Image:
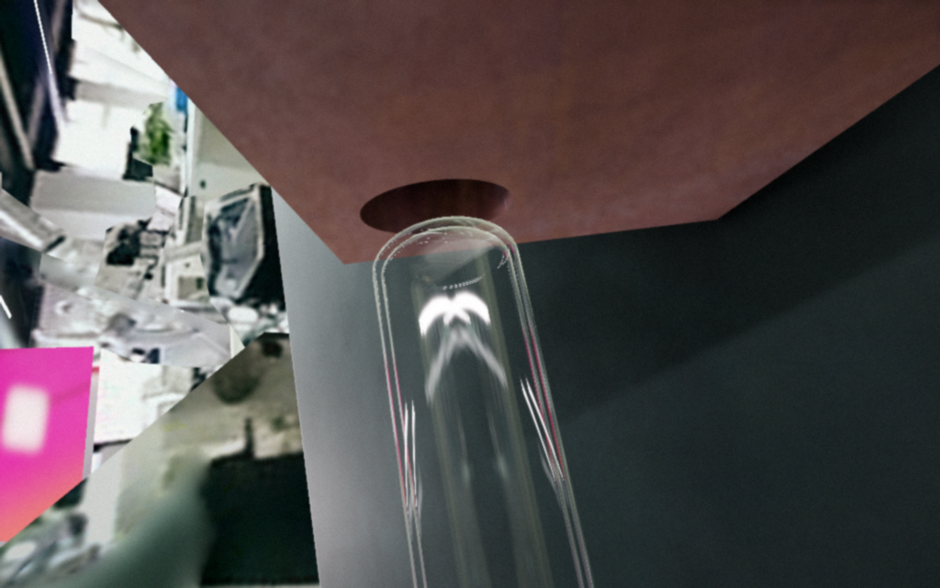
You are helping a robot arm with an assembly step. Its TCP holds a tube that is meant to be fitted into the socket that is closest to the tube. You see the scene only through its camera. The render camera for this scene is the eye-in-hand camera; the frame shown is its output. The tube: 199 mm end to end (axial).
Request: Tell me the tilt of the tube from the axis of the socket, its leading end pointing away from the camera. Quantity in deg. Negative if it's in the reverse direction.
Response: 4
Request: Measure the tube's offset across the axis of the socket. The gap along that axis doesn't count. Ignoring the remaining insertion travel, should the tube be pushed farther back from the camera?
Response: No.
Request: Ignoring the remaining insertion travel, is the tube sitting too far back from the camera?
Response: Yes.
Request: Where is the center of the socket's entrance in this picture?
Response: [437, 210]
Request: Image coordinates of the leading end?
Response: [439, 226]
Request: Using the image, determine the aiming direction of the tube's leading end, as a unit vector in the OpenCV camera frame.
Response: [-0.18, -0.94, 0.28]
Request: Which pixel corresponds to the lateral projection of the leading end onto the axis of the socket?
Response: [438, 220]
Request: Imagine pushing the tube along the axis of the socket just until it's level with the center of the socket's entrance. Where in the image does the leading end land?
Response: [437, 216]
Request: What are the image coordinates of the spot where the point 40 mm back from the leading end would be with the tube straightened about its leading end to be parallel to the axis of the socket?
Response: [475, 529]
